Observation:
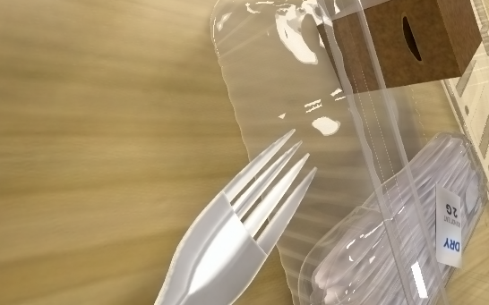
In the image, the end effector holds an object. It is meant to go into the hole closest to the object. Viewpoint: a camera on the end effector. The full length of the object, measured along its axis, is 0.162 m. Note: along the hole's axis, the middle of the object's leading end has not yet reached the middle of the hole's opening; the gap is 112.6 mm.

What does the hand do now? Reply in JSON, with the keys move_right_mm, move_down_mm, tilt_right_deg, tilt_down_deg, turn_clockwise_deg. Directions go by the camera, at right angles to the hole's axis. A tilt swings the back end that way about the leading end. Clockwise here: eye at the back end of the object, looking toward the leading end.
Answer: {"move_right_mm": -0.4, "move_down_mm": 0.6, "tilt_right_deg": -1, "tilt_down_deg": -6, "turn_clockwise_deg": 0}
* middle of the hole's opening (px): (410, 39)
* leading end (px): (305, 147)
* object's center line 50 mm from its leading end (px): (209, 265)
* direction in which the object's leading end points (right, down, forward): [0.59, -0.53, 0.61]
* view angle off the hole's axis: 26 degrees
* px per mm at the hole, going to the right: 1.9
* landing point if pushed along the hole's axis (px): (410, 38)
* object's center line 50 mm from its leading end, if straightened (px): (204, 252)
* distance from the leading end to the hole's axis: 1 mm
